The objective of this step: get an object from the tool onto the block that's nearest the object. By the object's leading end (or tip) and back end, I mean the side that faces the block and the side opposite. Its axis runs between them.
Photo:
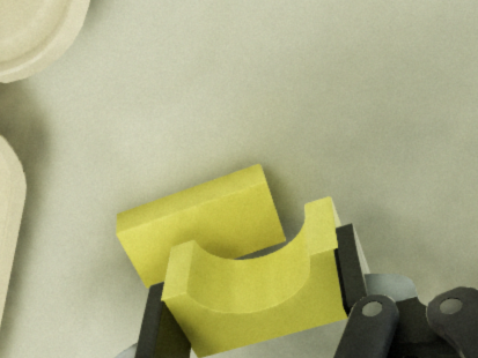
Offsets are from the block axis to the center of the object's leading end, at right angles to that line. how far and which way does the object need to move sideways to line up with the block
20.1 mm left

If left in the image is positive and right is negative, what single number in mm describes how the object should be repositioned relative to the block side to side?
+20.1 mm

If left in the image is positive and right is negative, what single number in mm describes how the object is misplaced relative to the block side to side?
-20.1 mm

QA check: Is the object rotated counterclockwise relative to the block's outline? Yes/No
Yes

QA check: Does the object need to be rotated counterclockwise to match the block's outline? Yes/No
No

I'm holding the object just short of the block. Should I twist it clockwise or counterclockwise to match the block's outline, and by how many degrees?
Clockwise, 5 degrees.

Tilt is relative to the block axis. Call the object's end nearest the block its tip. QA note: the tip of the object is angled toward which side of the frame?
Right

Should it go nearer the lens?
No

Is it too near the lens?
Yes
